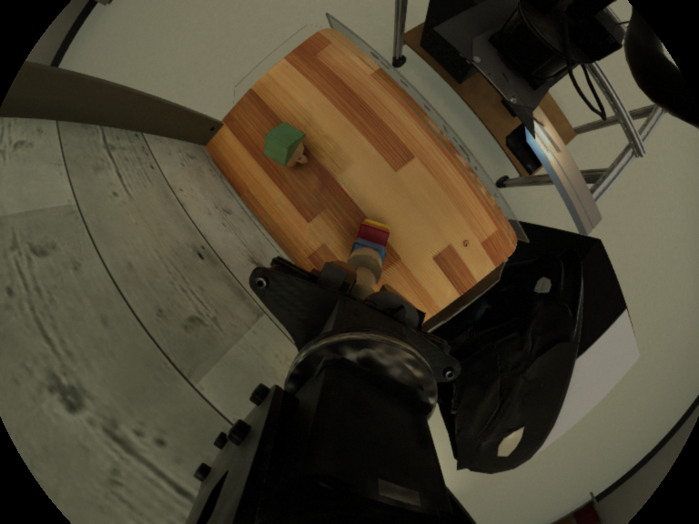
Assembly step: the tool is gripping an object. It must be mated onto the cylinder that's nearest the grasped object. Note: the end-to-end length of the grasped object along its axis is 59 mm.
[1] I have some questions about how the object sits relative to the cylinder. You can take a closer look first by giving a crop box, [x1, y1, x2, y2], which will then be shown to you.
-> [330, 230, 440, 340]
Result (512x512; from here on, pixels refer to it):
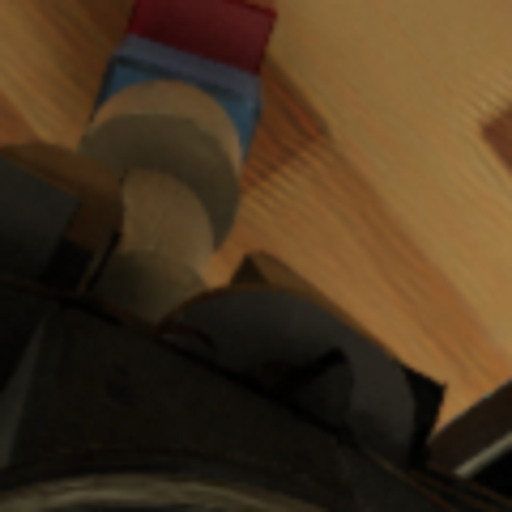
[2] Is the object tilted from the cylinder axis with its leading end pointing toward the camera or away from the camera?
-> Away
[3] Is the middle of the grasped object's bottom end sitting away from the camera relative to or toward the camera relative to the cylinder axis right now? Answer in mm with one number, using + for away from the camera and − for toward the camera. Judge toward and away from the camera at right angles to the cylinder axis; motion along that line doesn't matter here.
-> 7.1
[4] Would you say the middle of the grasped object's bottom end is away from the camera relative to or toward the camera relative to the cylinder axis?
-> Away
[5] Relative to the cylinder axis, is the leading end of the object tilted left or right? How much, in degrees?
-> Left, 3 deg
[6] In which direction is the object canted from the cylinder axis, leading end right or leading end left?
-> Left
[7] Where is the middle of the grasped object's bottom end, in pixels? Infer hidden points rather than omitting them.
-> x=137, y=241
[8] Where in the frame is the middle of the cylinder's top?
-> x=151, y=196
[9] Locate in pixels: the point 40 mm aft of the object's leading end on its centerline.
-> x=137, y=306
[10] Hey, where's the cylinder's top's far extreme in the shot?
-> x=128, y=276
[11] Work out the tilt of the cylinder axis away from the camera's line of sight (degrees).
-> 16 deg
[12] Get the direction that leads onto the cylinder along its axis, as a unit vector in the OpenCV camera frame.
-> [0.12, -0.23, 0.97]
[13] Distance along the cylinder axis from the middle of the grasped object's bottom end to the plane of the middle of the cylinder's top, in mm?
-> Unclear at this size: probably 0 to 10 mm. A closer look would help.
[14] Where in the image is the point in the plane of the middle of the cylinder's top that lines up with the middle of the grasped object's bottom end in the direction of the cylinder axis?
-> x=139, y=235
